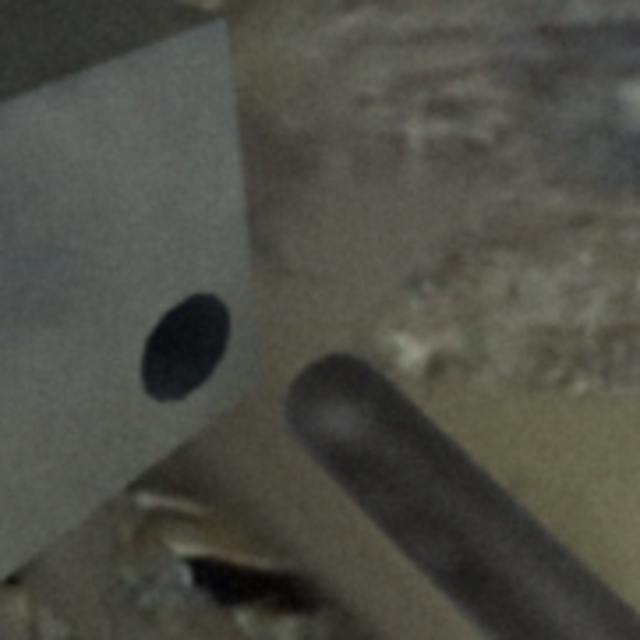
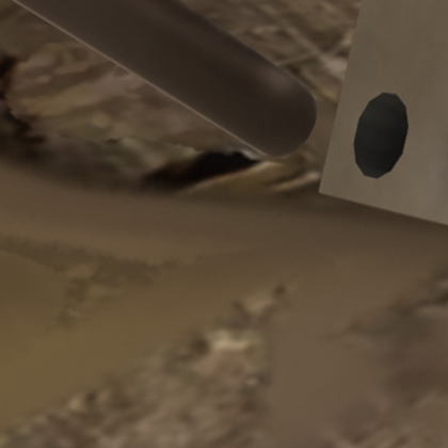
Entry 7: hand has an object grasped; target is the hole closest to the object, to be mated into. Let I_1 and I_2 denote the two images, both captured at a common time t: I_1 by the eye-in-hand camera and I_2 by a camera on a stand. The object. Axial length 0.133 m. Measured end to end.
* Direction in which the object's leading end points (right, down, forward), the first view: [-0.70, -0.59, 0.39]
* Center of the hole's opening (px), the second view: [380, 135]
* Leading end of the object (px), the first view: [310, 381]
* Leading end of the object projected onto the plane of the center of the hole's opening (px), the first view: [204, 326]
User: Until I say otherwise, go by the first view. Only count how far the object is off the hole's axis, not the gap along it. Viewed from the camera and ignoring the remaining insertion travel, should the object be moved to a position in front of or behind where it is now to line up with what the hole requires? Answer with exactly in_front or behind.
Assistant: in_front
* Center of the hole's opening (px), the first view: [187, 348]
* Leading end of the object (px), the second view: [304, 131]
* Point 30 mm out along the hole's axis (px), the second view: [225, 89]
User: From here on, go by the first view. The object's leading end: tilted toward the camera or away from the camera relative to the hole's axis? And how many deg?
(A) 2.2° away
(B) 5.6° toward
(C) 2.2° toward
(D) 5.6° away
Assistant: D
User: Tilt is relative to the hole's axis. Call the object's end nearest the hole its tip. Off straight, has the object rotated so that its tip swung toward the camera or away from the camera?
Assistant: Away from the camera
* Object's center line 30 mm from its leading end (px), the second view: [138, 29]
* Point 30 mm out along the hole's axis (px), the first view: [399, 459]
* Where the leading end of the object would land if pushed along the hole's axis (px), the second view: [381, 153]
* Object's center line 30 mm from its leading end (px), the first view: [492, 553]
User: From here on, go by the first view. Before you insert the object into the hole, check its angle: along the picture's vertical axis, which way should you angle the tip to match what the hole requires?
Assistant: Down
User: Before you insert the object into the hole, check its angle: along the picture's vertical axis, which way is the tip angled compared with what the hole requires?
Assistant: Up
